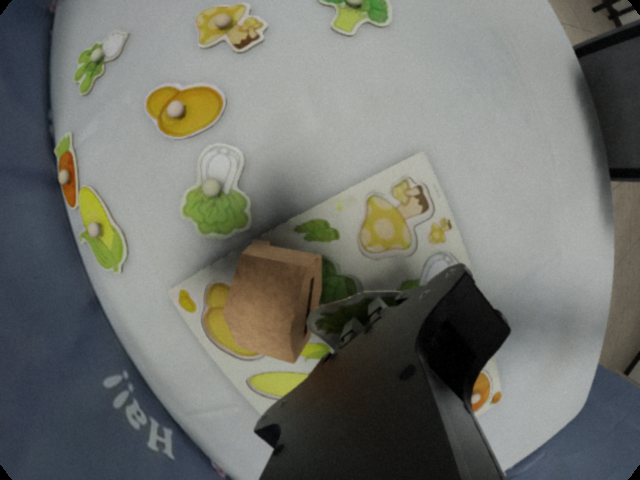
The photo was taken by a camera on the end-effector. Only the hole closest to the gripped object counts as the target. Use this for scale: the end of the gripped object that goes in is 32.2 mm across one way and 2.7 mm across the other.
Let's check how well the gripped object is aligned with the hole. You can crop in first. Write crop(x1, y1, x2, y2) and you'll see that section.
crop(240, 260, 390, 410)
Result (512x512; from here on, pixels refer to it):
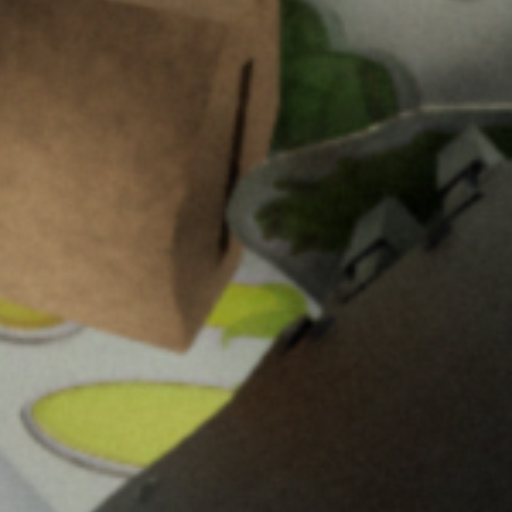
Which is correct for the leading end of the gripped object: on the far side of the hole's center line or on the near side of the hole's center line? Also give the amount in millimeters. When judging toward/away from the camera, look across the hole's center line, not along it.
Unclear from this view: probably between 3.0 mm to the near side and 9.0 mm to the far side. A closer look or another angle would help.
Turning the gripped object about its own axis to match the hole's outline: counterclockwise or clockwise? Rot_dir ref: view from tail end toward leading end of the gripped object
counterclockwise
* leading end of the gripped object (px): (229, 203)
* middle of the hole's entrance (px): (234, 165)
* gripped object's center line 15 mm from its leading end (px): (318, 221)
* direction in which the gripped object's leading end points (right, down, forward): [-0.97, -0.14, 0.21]
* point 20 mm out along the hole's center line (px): (352, 190)
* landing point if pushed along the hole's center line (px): (224, 202)
